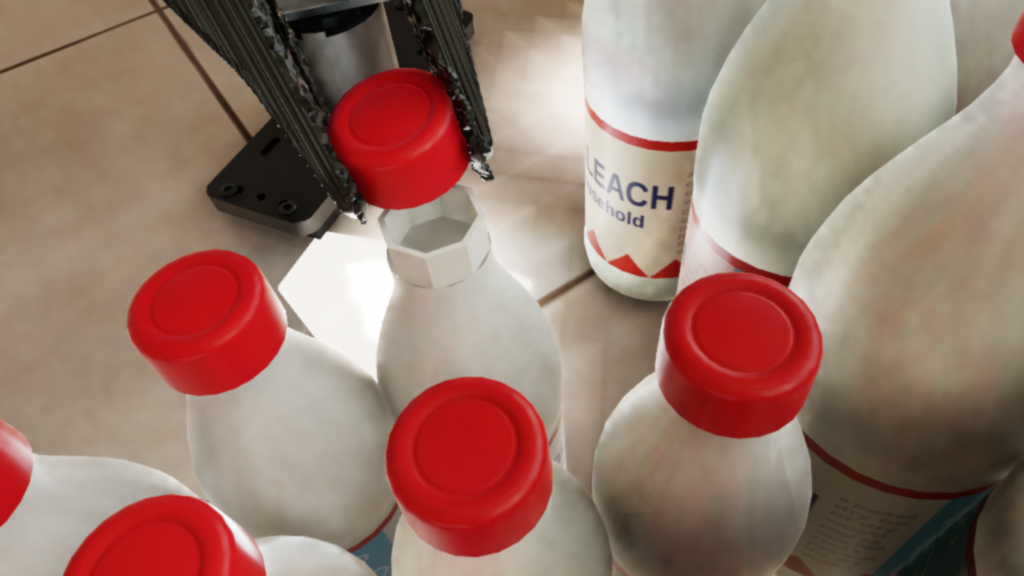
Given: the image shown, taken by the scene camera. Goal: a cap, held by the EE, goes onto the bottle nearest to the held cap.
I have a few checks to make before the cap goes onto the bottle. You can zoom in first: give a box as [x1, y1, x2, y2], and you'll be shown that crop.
[280, 30, 570, 320]
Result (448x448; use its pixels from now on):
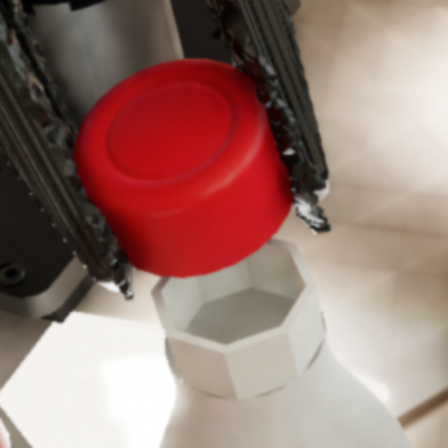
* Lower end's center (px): [200, 197]
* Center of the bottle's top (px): [233, 288]
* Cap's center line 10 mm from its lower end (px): [177, 150]
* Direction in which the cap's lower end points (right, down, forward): [0.19, 0.50, 0.85]
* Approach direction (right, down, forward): [0.09, 0.61, 0.79]
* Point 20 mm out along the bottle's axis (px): [205, 182]
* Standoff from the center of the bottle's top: 5.5 mm
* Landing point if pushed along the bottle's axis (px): [207, 224]
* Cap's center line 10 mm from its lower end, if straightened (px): [185, 143]

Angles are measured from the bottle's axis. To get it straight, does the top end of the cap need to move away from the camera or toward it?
Away

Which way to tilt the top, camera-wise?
Away from the camera.

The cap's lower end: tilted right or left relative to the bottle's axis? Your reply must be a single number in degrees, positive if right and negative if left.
8

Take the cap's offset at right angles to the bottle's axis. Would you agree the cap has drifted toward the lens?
No

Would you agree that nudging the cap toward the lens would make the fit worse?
No
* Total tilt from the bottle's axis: 9 degrees
